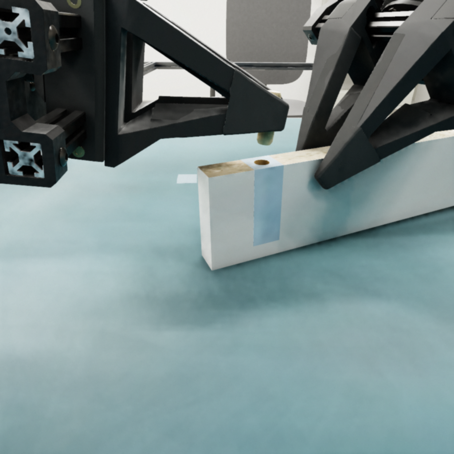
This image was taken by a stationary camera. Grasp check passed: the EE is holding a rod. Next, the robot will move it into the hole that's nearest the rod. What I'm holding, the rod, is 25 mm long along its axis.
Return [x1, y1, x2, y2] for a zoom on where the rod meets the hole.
[190, 60, 320, 190]
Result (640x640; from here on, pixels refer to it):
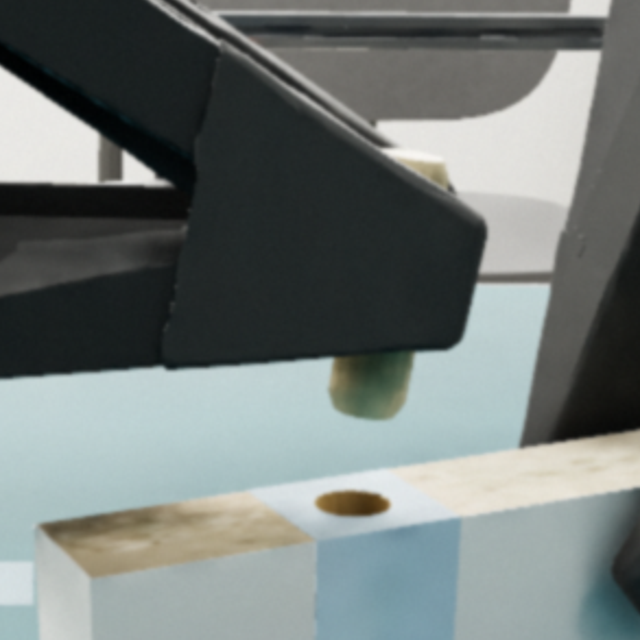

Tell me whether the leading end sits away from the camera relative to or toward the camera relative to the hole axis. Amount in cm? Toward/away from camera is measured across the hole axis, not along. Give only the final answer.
0.1 cm away

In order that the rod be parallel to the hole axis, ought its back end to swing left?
Yes

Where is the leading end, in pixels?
(364, 410)

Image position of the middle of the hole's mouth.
(352, 503)

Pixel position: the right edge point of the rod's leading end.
(402, 416)

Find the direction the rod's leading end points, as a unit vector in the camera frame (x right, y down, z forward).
[-0.13, 0.86, 0.49]

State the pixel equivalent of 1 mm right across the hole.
9.6

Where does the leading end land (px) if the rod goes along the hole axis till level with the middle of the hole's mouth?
(358, 501)
